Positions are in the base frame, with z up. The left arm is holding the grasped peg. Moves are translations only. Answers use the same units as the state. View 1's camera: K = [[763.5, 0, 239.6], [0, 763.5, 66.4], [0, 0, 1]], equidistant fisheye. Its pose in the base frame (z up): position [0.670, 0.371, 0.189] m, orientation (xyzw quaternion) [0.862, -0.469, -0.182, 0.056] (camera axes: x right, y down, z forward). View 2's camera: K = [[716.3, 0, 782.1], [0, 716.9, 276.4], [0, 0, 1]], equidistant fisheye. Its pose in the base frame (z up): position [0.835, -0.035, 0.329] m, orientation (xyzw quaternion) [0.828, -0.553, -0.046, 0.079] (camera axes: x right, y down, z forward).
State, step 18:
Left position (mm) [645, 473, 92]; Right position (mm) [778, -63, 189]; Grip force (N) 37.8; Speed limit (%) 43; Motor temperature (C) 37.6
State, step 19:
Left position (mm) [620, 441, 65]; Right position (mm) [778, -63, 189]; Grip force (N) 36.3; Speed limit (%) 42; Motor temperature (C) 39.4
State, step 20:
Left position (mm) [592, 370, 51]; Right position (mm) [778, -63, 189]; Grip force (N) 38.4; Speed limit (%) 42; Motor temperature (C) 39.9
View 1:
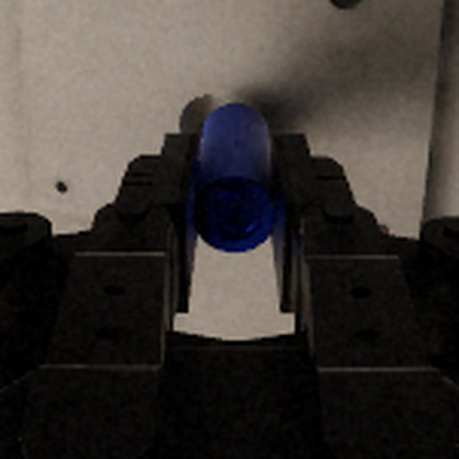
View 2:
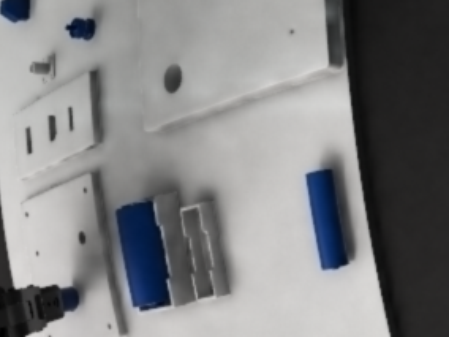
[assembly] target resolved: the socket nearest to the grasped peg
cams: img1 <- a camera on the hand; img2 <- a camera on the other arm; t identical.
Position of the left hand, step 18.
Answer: [645, 473, 92]
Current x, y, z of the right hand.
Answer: [778, -63, 189]
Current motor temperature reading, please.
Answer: 39.9 C
